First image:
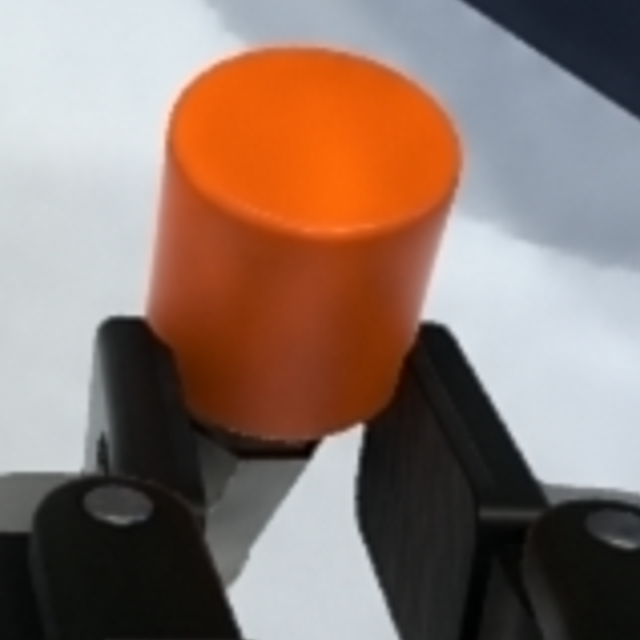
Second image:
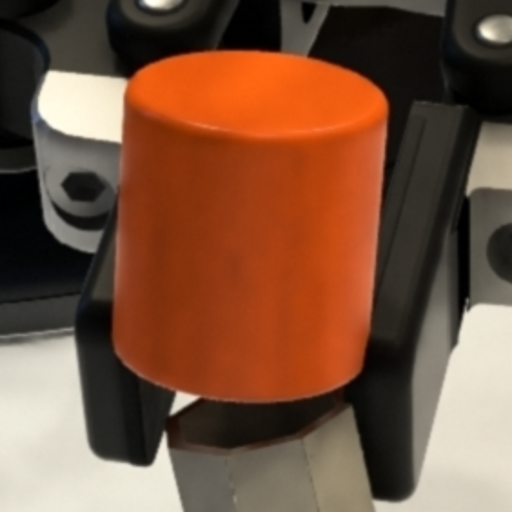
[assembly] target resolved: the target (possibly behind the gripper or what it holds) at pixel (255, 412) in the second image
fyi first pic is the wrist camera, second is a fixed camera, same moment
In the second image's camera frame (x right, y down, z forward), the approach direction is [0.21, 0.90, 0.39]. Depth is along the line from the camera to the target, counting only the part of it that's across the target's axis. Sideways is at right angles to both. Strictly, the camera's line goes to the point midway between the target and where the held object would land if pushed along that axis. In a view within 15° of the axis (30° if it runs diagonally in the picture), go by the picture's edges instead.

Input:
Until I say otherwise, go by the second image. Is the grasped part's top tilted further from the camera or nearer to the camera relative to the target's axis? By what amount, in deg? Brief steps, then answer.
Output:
If it were straight, the grasped part would be seen about 69° from end-on
It's seen about 67° from end-on
Its top leans 69 - 67 = 2° nearer to the camera, so its bottom points further from the camera
Answer: nearer, 2°
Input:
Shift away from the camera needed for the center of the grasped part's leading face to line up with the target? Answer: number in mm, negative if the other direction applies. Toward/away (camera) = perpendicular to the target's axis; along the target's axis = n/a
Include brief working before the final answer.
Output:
The second image: bottom at (239, 353), target at (255, 412)
The first image: bottom at (273, 345), target at (244, 386)
Let g be the gap along the axis, d the offset away from the second image's camera, and s the offset to the right in the second image
s ≈ -0.2 mm
In the second image it looks 5.8 mm out along the axis: 0.93 g + 0.37 d = 5.8
In the first image it looks 4.7 mm out along the axis: 0.76 g - 0.47 d - 0.45 s = 4.7
Solving: g = 6.2 mm, d = 0.2 mm
Answer: -0.2
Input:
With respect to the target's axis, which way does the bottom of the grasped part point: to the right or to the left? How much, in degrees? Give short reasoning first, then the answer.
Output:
Bottom at (239, 353)
20 mm back along its center line: (252, 155)
If it were straight, that would be at (194, 157)
The difference has a component of 57.6 px to the right
At about 10.78 px/mm, that's 57.6 / 10.78 = 5.3 mm
Its top leans asin(5.3 / 20) = 15° that way, so its bottom points to the left
Answer: left, 15°
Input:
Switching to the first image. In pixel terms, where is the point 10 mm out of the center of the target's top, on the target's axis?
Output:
(286, 316)
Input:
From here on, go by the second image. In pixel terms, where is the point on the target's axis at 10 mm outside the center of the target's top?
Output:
(233, 316)
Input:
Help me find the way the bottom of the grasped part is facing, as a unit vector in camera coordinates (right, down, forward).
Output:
[-0.06, 0.90, 0.43]
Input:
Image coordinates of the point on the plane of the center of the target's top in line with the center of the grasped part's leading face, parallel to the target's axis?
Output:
(253, 412)
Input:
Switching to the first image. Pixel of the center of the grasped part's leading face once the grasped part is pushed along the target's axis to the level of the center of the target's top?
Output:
(247, 388)
